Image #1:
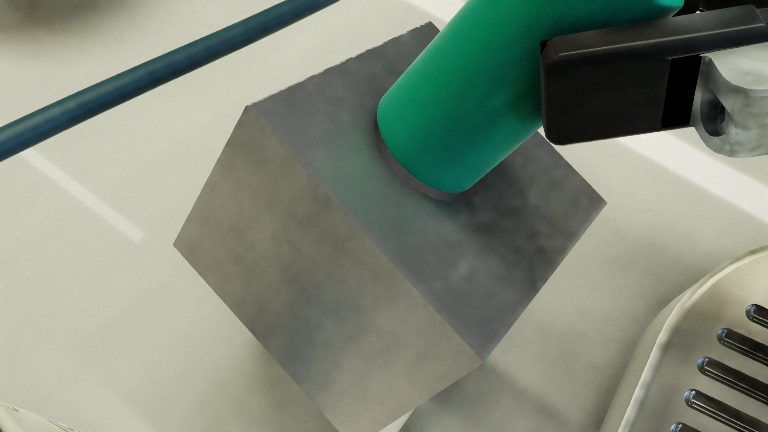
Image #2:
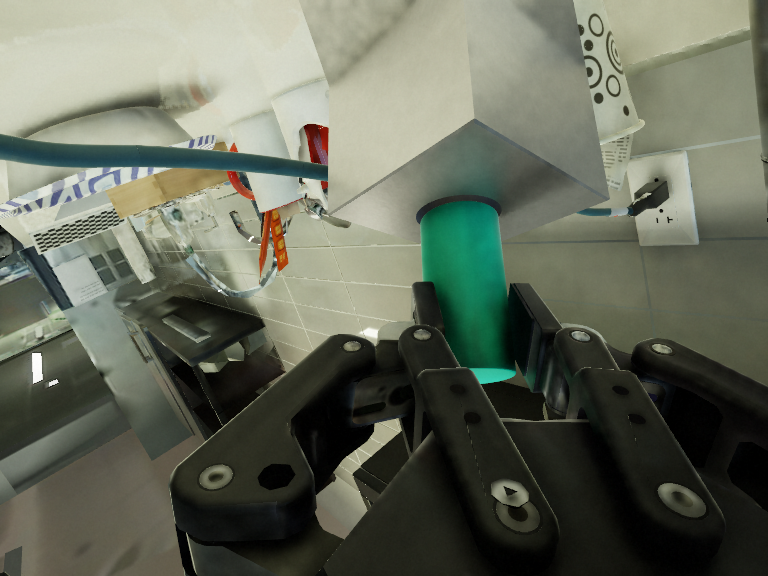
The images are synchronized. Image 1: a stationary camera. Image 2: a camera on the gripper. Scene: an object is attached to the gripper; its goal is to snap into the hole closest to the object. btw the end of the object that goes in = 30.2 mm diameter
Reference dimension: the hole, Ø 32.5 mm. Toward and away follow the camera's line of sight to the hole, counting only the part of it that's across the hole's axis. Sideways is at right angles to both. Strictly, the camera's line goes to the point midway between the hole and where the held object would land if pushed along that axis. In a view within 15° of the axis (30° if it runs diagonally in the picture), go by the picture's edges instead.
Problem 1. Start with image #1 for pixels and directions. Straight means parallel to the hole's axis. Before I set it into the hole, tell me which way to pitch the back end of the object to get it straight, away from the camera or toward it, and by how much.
Toward the camera by 2°
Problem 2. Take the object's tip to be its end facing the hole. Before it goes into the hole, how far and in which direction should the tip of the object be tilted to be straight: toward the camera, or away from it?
2° away from the camera
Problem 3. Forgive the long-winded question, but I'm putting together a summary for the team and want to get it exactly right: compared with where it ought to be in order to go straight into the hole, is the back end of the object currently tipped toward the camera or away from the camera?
Away
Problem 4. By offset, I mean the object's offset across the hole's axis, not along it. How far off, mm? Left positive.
1.7 mm
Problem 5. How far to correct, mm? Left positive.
-1.7 mm
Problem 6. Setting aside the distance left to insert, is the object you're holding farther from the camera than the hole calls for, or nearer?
Nearer
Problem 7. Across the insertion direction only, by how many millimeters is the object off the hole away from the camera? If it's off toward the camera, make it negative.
-1.5 mm
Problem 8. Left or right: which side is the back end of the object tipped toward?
Right
